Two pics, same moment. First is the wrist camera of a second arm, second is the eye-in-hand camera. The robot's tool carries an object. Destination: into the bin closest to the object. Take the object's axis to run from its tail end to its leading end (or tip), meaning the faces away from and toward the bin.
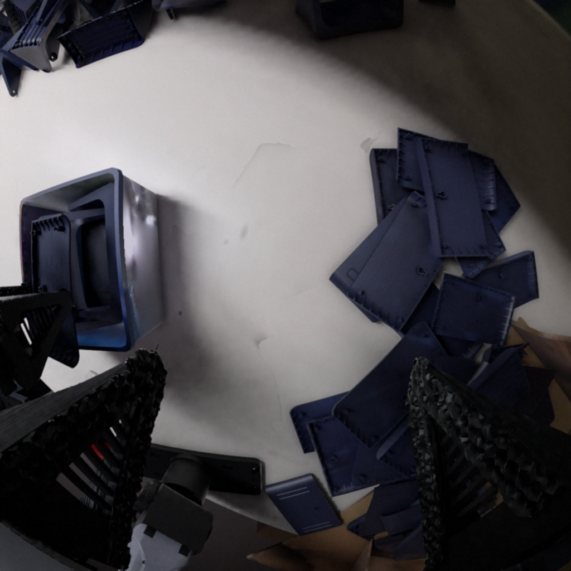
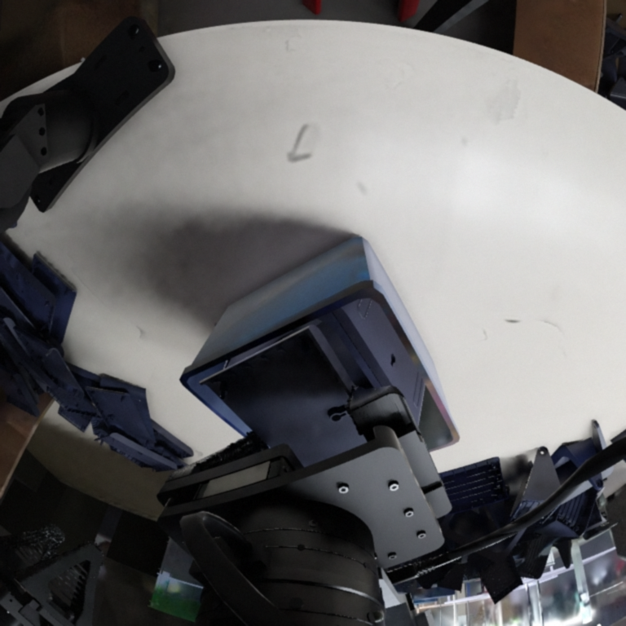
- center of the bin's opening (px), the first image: x=62, y=266
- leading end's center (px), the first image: x=54, y=289
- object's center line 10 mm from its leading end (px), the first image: x=46, y=291
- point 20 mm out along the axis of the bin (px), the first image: x=49, y=267
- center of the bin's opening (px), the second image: x=329, y=418
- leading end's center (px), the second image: x=310, y=420
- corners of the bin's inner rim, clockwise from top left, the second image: x=182, y=379, x=372, y=291, x=456, y=440, x=306, y=478
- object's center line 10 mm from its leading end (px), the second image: x=312, y=431
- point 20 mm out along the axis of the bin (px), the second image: x=327, y=441
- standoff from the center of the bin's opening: 15.4 mm
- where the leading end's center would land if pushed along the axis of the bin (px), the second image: x=313, y=401
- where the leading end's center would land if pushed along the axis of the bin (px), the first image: x=64, y=288

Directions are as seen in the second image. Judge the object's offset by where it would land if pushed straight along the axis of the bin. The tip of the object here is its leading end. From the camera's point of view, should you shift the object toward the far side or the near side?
The far side

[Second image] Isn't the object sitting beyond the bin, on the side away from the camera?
No

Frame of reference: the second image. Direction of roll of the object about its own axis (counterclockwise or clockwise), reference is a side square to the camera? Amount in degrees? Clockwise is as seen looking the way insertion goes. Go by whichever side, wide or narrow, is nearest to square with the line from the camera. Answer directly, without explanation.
22 degrees counterclockwise

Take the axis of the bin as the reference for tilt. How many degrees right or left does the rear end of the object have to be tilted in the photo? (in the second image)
12° left.

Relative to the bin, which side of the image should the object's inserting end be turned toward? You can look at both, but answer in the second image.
Right

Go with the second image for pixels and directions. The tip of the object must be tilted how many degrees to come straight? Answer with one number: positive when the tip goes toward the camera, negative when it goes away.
+8°

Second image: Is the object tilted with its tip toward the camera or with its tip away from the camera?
It's tilted 8° with its tip away from the camera.
